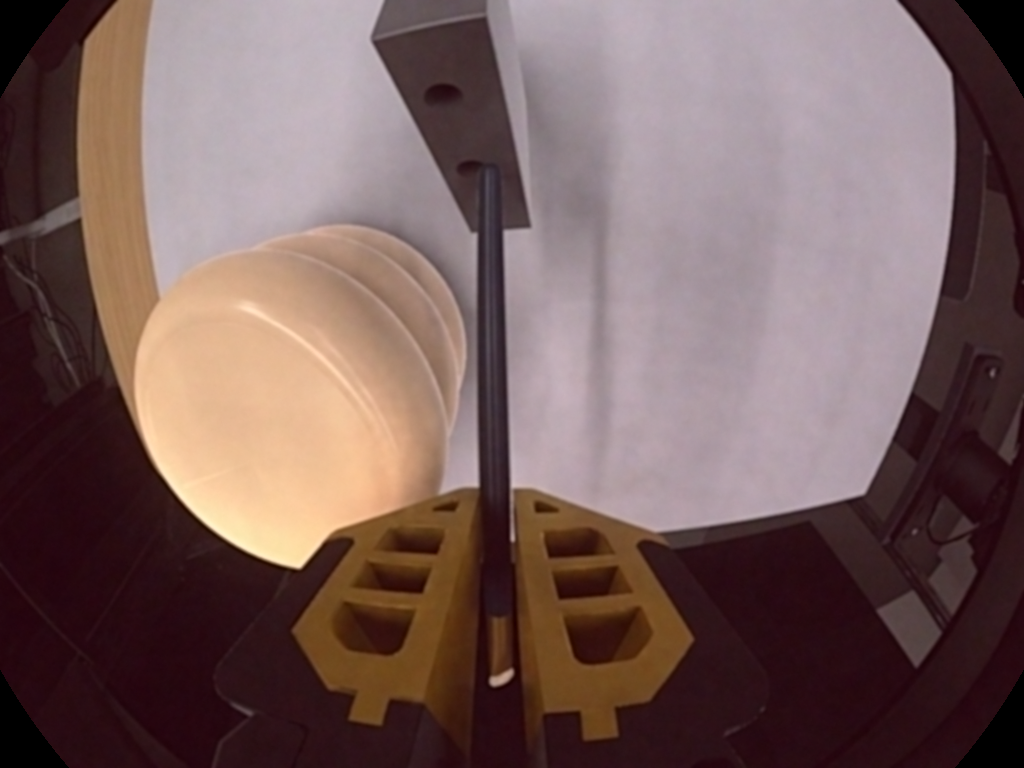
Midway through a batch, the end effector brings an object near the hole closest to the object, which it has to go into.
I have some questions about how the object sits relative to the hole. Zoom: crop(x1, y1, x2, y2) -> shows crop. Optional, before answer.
crop(390, 90, 620, 320)
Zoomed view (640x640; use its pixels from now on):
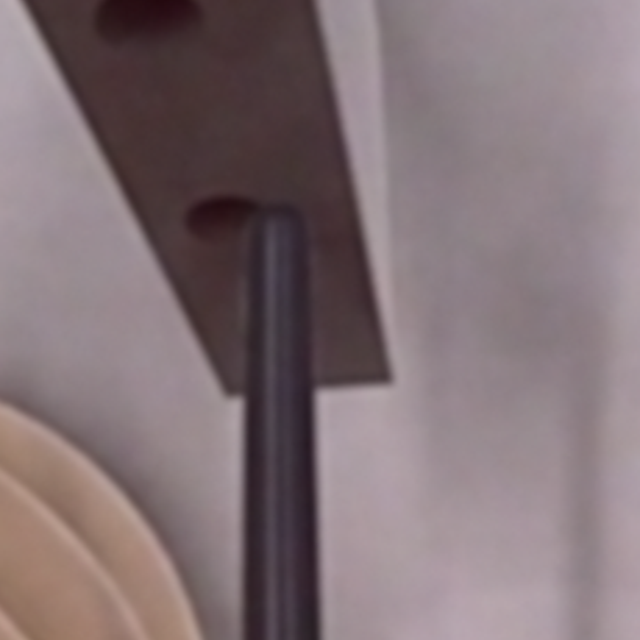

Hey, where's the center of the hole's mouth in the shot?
[227, 221]

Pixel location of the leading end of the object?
[278, 204]

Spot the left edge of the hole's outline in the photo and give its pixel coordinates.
[183, 221]

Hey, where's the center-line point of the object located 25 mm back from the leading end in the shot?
[281, 567]

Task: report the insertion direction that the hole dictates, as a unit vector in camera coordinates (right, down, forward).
[-0.02, -0.99, 0.11]

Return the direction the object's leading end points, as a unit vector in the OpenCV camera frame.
[0.00, -0.95, -0.32]

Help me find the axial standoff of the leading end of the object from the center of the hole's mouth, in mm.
3 mm

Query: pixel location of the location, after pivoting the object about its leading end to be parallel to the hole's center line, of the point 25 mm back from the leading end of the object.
[278, 545]

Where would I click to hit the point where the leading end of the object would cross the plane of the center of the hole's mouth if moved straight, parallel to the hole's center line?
[278, 167]

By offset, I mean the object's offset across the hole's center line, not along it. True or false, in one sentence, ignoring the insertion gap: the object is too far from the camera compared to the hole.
False, it is not too far from the camera.

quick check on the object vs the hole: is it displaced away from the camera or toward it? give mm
toward the camera, 7 mm

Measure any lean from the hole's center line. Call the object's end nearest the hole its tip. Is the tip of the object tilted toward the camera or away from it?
toward

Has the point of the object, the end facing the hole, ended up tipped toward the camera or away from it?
Toward the camera

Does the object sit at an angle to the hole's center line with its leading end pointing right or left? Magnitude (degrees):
left, 1.2 degrees

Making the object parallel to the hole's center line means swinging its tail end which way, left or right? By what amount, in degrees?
left, 1.2 degrees

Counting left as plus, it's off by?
-3 mm

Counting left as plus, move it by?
3 mm
